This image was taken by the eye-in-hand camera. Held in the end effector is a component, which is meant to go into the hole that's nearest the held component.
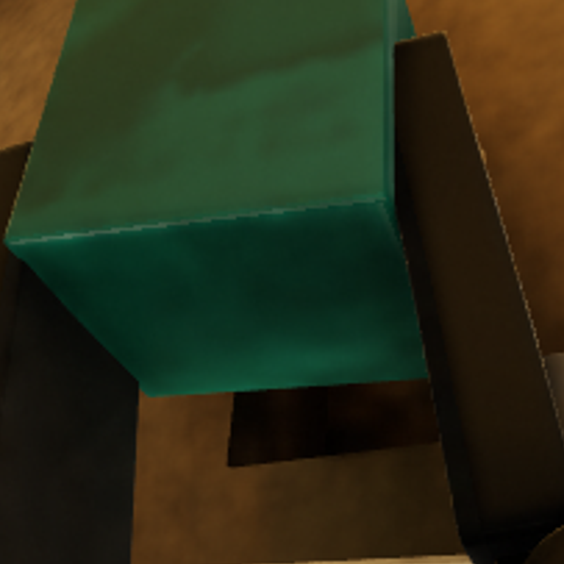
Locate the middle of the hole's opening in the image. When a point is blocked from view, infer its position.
(355, 307)
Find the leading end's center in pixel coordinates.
(304, 256)
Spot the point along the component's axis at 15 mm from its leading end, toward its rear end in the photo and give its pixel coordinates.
(255, 167)
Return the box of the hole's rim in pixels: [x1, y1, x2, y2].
[225, 146, 498, 468]
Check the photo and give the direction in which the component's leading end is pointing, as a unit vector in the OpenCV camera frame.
[0.30, 0.66, 0.69]
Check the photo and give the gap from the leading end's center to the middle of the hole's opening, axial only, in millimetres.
7.2
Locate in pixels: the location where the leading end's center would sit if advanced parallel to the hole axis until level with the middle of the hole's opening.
(345, 284)
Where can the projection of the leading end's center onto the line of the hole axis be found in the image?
(312, 280)
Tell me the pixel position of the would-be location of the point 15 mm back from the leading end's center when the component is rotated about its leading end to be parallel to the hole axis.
(203, 190)
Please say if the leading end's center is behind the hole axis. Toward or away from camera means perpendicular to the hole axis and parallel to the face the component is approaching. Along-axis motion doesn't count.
yes
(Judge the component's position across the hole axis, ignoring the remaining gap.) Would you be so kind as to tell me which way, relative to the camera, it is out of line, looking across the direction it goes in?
Away from the camera
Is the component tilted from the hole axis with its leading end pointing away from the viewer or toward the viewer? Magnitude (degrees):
13.1° away
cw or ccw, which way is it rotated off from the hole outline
ccw
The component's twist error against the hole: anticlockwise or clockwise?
The twist error is anticlockwise.
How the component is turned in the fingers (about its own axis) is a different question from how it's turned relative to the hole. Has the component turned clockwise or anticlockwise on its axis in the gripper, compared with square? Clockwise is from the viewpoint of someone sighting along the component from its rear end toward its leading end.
clockwise
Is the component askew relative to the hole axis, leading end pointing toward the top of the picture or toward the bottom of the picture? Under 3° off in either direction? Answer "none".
down
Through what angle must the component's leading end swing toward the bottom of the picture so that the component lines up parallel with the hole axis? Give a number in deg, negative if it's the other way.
-16.0
